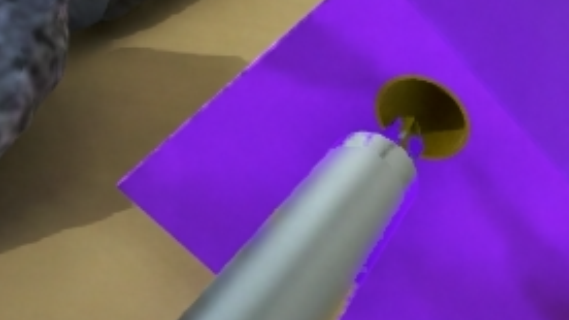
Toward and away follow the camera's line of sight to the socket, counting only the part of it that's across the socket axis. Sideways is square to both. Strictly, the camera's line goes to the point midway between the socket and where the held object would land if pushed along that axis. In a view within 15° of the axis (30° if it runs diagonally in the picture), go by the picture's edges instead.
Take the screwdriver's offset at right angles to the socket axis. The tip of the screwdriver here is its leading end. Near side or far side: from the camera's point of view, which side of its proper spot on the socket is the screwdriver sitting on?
Near side
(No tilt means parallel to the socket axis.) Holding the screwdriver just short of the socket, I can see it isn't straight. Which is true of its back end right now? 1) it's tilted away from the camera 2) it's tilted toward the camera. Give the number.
2
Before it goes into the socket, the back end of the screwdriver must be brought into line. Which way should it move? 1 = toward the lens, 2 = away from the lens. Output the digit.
2
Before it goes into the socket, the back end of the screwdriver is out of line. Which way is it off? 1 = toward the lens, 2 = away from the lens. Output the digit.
1
